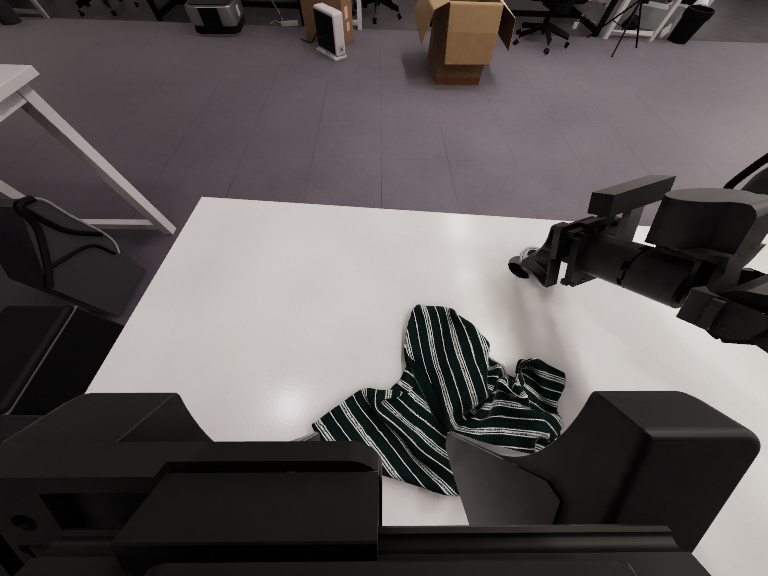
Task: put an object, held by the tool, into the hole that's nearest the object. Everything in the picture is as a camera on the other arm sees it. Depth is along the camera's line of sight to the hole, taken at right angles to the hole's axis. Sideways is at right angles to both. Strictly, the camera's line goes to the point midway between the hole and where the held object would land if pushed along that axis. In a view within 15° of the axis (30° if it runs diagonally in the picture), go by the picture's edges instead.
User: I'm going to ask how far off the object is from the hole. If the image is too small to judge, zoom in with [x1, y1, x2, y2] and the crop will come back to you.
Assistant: [470, 210, 570, 310]
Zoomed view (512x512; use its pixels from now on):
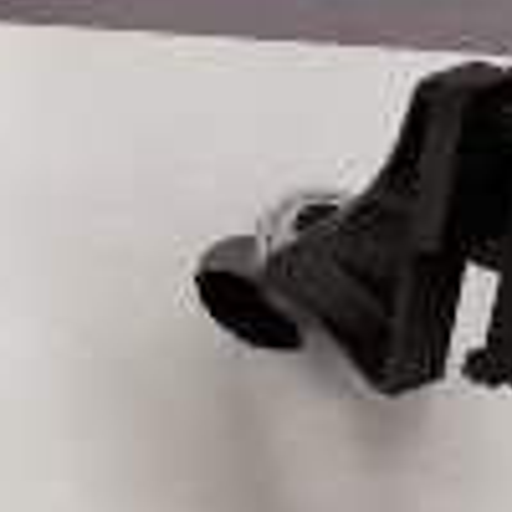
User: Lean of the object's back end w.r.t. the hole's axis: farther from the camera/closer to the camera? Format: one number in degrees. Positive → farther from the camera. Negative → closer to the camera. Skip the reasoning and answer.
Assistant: -5
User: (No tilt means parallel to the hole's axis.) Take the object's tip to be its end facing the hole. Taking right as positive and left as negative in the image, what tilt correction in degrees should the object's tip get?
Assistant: 7°
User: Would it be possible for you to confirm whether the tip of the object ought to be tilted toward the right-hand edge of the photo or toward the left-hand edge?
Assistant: It ought to be tilted toward the right-hand edge.
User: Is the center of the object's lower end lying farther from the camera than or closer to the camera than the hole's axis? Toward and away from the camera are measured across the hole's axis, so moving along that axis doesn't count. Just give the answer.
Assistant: farther
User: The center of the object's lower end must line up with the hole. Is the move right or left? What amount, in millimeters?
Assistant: 8.2 mm left
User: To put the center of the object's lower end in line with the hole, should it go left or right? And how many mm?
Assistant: 8.2 mm left
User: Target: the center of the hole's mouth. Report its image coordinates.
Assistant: [265, 291]
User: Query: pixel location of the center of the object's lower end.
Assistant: [313, 274]
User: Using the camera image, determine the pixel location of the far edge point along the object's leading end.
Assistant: [349, 238]
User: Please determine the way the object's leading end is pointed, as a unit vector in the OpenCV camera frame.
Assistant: [-0.05, 0.35, 0.94]
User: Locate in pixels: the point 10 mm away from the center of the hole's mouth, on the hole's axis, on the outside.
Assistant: [279, 276]
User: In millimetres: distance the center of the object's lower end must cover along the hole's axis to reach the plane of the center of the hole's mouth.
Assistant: Hard to tell at this size: probably 0 to 37 mm. A closer look would help.
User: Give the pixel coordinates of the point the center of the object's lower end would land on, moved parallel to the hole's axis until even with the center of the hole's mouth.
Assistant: [306, 282]
